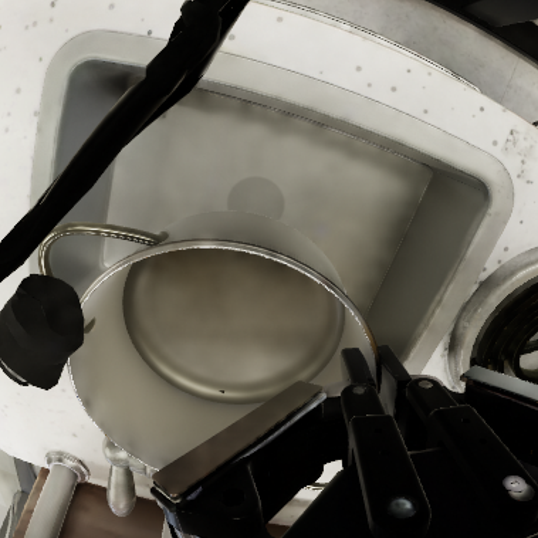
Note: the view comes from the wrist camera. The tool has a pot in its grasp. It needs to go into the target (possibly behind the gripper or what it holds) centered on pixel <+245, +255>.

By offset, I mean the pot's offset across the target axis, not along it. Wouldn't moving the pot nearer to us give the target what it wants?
Yes
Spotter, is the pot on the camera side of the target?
No
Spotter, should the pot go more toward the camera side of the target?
Yes
